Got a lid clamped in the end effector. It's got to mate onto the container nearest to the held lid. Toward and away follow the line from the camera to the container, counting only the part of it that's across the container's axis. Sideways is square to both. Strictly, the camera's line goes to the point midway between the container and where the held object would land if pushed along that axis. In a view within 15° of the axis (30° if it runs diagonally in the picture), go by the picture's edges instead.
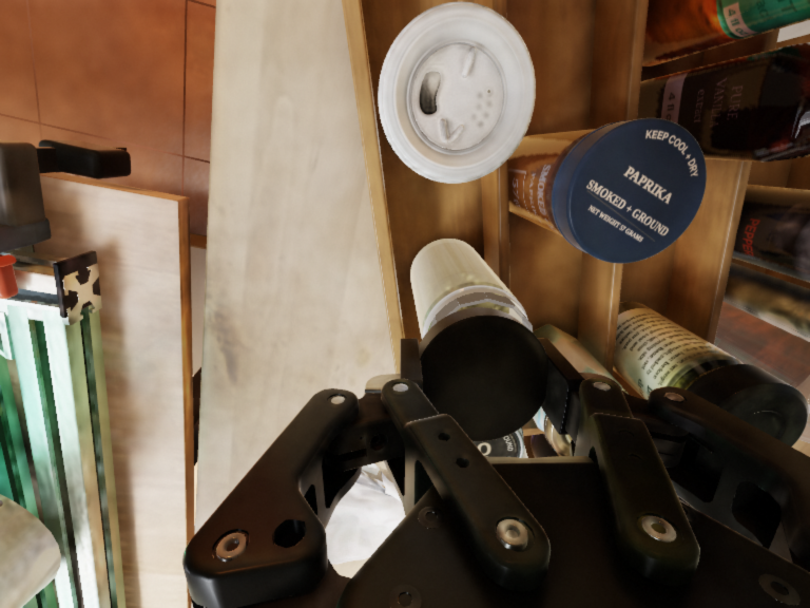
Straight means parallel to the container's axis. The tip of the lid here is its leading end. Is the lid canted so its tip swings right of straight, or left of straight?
Left
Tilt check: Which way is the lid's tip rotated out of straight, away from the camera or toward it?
The tip is rotated 8° away from the camera.
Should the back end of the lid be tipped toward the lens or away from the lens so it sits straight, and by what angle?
Away from the lens, 8°
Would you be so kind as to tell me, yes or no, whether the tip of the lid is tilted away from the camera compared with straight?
Yes
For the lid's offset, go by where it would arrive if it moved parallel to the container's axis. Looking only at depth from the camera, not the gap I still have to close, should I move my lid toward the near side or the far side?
Toward the near side.
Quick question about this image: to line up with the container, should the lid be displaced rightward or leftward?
It should be displaced rightward.
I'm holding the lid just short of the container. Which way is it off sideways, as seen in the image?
Left.
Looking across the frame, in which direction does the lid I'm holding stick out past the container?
To the left.
